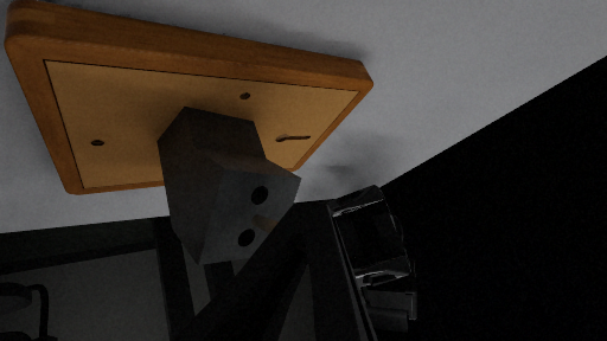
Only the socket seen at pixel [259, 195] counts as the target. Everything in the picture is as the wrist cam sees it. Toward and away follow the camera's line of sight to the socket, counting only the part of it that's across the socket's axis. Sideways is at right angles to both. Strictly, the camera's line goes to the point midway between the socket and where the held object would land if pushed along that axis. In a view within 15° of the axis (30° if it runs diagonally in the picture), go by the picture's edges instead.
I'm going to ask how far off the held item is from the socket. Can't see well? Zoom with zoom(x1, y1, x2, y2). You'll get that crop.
zoom(190, 170, 310, 290)
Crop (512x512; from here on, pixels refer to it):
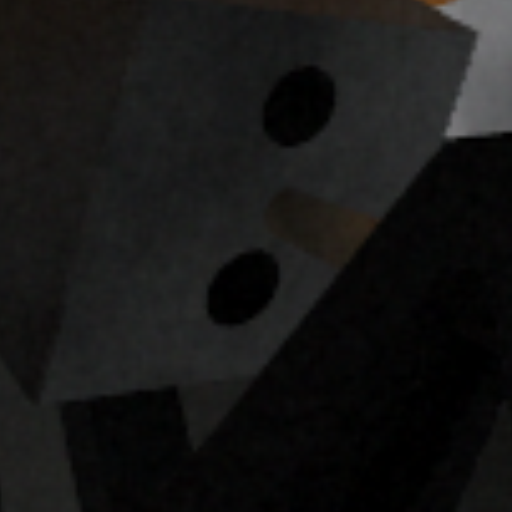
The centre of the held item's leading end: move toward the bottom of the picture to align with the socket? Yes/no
no
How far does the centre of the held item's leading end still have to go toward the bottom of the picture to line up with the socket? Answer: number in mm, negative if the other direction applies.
-9.4
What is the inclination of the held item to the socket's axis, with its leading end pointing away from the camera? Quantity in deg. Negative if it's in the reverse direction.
-1
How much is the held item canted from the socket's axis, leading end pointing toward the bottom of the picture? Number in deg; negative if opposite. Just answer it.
12
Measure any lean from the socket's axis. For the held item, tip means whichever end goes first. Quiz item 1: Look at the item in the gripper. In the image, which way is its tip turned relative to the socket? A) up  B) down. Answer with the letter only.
B
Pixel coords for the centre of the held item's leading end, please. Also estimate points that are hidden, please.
(282, 211)
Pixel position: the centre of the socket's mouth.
(300, 106)
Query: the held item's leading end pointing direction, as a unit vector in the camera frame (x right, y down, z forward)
[-0.77, -0.18, 0.61]
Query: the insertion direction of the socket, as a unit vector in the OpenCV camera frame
[-0.65, -0.33, 0.68]
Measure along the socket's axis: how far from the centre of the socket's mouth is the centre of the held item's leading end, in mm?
6.2 mm
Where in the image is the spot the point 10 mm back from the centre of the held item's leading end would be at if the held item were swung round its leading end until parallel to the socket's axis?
(338, 259)
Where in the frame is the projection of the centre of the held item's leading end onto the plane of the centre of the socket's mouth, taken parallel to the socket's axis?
(250, 184)
